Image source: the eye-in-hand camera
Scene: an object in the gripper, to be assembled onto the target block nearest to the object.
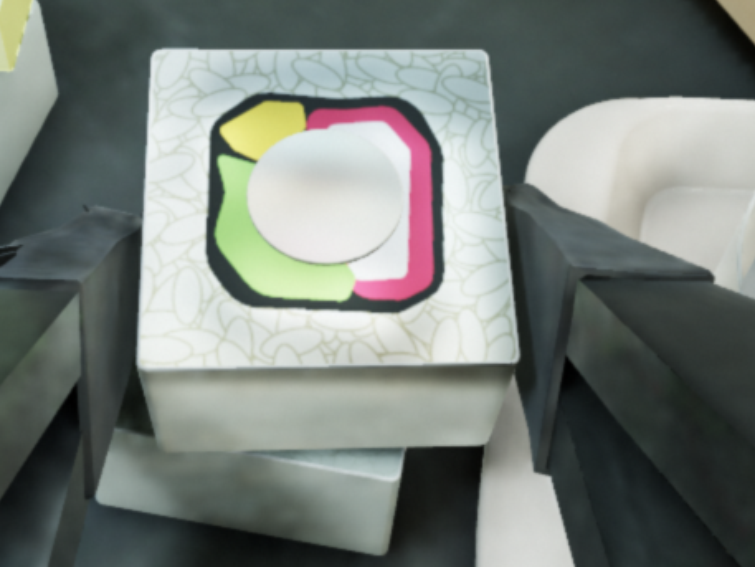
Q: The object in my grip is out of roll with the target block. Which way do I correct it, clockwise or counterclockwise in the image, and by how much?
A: Clockwise, by 13°.

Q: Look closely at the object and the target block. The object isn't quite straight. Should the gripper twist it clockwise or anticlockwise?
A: clockwise

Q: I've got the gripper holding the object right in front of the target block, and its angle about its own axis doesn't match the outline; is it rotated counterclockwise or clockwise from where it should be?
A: It's rotated 13° counterclockwise from where it should be.

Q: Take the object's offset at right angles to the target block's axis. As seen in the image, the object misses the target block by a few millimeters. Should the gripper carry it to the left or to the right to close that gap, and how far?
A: To the left, 6 mm

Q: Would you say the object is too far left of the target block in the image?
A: No

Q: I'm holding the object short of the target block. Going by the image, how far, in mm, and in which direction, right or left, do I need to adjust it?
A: 6 mm, left

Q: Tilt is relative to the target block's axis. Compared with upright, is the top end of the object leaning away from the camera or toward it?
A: toward

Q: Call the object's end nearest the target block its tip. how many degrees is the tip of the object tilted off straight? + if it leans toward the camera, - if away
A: -6°
